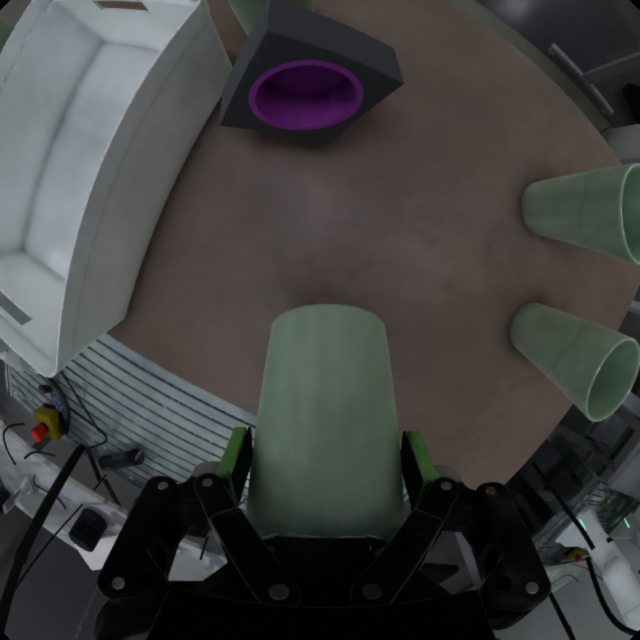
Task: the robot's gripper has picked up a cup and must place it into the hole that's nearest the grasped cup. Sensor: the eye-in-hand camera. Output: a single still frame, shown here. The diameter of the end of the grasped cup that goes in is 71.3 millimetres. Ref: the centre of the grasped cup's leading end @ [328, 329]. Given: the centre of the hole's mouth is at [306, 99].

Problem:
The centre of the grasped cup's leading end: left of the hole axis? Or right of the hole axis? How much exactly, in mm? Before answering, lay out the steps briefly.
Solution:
Leading end at [328, 329], hole at [306, 99]
Gap along the axis ≈ 162.6 mm
Pushed straight in, it lands at [312, 99]
Its miss has a component of 6.6 px right
Scale that way ≈ 1.41 px/mm
Offset = 6.6 / 1.41 = 4.7 mm
=> 4.7 mm right
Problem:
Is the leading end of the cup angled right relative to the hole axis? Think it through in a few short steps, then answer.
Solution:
Leading end at [328, 329]
50 mm back along its center line: [327, 414]
If it were straight, that would be at [333, 410]
The difference has a component of 6.7 px left
At about 1.75 px/mm, that's 6.7 / 1.75 = 3.8 mm
Its back end leans asin(3.8 / 50) = 4° that way, so its leading end points right
=> yes
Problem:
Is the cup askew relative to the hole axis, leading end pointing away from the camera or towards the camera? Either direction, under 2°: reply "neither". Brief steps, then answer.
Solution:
If it were straight, the cup would be seen about 92° from end-on
It's seen about 66° from end-on
Its back end leans 92 - 66 = 26° towards the camera, so its leading end points away from the camera
=> away
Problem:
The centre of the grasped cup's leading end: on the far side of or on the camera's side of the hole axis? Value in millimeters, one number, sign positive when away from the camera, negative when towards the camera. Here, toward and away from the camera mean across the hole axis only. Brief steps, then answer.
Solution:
Leading end at [328, 329], hole at [306, 99]
Gap along the axis ≈ 162.6 mm
Pushed straight in, it lands at [312, 99]
Its miss has a component of 0.4 px away from the camera
Scale that way ≈ 0.84 px/mm
Offset = 0.4 / 0.84 = 0.5 mm
=> 0.5
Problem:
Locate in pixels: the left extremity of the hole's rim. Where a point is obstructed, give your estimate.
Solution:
[255, 104]
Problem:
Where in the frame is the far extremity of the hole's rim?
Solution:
[308, 126]
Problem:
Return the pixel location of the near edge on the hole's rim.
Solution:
[303, 65]
